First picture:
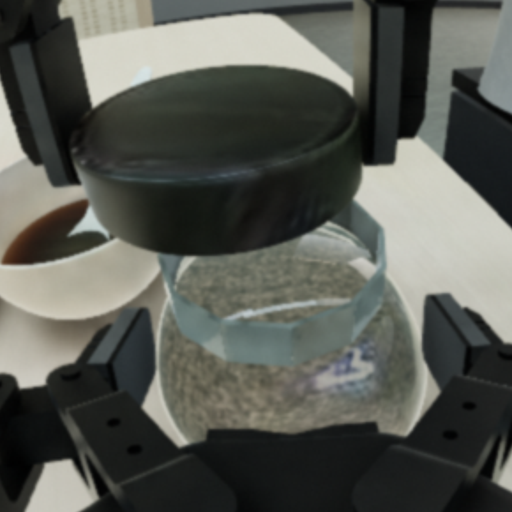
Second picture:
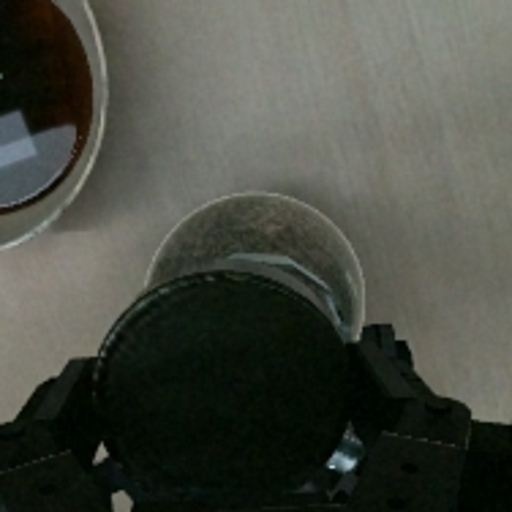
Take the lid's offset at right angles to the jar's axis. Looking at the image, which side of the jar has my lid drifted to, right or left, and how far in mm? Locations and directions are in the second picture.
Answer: Left, 10.2 mm
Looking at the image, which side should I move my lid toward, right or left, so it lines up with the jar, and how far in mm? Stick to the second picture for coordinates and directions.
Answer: Right, 10.2 mm
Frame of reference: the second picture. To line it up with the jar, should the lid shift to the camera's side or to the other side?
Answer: the other side
